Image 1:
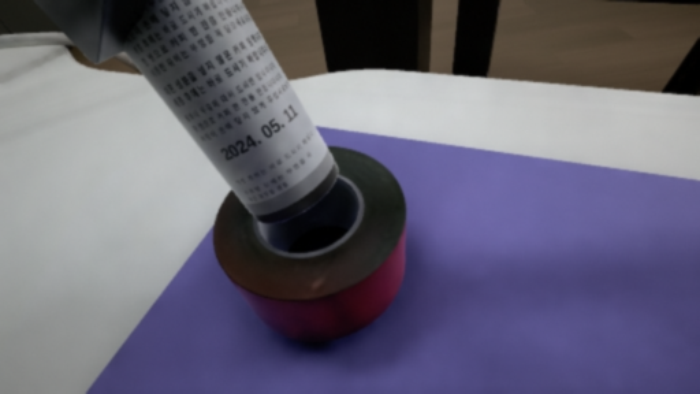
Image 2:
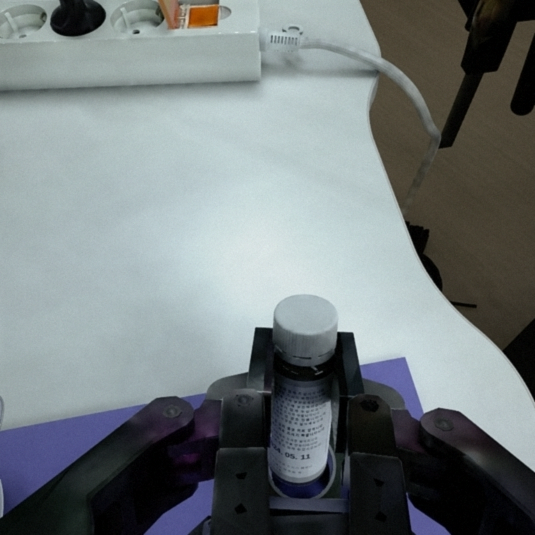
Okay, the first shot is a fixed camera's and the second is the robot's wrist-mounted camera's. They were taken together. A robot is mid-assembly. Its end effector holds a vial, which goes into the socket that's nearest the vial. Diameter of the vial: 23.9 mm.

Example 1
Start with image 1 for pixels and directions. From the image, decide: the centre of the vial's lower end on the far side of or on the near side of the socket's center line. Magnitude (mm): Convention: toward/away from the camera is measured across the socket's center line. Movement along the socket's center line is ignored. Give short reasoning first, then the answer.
Lower end at x=298, y=194, socket at x=307, y=209
Gap along the axis ≈ 7.9 mm
Pushed straight in, it lands at x=305, y=214
Its miss has a component of 3.9 px to the near side
Scale that way ≈ 2.82 px/mm
Offset = 3.9 / 2.82 = 1.4 mm
Final answer: Near side, 1.4 mm
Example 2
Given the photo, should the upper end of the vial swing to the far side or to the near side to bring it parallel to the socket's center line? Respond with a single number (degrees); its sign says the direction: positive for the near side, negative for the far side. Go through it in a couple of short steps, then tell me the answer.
If it were straight, the vial would be seen about 45° from end-on
It's seen about 68° from end-on
Its upper end leans 68 - 45 = 23° to the far side, so its lower end points to the near side
Final answer: +23
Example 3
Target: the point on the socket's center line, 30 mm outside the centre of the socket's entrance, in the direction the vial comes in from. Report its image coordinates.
x=277, y=116
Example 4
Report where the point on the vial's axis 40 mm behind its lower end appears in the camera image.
x=193, y=38
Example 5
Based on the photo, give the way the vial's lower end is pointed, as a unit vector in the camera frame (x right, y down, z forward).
[0.46, 0.77, 0.45]
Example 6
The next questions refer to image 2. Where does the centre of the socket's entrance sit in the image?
x=300, y=464
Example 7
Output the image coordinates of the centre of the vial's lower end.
x=296, y=461
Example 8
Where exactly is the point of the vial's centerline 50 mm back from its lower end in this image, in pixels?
x=302, y=374
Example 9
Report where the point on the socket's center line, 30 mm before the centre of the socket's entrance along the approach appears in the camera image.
x=301, y=450
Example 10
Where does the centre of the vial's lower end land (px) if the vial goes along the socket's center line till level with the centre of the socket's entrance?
x=296, y=465
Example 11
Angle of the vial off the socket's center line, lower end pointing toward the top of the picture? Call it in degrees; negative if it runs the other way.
-26
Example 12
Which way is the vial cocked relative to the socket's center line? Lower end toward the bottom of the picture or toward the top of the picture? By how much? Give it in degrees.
Down, 26°
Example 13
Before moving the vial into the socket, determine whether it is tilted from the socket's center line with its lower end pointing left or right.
Left
